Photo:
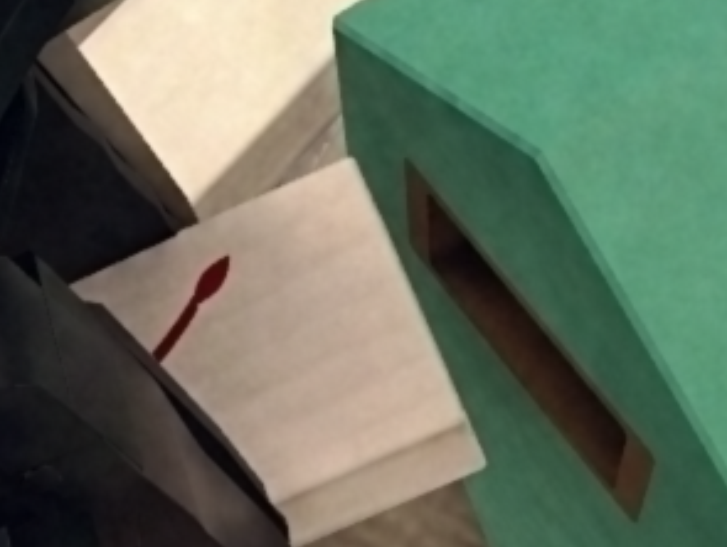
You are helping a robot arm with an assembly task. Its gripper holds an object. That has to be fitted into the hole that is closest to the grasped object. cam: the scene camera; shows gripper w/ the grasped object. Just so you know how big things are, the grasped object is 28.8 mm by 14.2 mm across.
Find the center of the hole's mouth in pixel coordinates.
(521, 341)
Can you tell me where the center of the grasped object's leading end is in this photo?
(420, 310)
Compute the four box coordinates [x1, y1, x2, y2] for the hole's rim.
[426, 189, 627, 491]
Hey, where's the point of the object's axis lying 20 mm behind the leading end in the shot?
(223, 396)
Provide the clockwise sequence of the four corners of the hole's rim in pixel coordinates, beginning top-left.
(426, 189), (627, 433), (613, 491), (429, 262)
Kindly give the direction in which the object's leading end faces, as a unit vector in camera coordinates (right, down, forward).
[0.91, -0.40, -0.07]
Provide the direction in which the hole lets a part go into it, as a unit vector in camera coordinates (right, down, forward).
[0.82, -0.54, 0.17]
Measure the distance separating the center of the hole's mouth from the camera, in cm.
16.5 cm
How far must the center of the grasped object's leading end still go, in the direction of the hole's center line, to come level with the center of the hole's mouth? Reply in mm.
6.2 mm
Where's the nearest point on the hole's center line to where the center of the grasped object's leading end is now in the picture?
(467, 377)
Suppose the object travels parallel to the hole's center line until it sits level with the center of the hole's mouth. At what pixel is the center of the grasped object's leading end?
(474, 274)
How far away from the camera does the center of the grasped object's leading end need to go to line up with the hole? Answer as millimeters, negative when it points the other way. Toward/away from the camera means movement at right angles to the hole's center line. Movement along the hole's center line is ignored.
-0.5
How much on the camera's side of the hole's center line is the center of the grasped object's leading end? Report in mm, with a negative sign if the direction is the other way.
-0.5
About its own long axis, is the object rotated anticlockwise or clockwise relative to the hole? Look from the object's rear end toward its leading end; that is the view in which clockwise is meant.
Anticlockwise
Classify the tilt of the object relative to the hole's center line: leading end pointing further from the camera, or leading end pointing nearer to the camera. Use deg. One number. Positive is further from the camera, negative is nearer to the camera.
-14
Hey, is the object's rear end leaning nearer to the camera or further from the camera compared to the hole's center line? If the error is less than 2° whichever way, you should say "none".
Further
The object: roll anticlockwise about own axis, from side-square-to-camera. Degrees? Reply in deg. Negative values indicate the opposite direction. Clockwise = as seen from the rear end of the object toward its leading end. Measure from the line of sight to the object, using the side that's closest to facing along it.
25
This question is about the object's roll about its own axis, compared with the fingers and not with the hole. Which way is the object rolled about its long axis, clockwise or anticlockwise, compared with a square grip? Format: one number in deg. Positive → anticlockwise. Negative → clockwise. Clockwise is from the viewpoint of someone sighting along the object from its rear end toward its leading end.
-11
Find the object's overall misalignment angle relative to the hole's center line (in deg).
17°
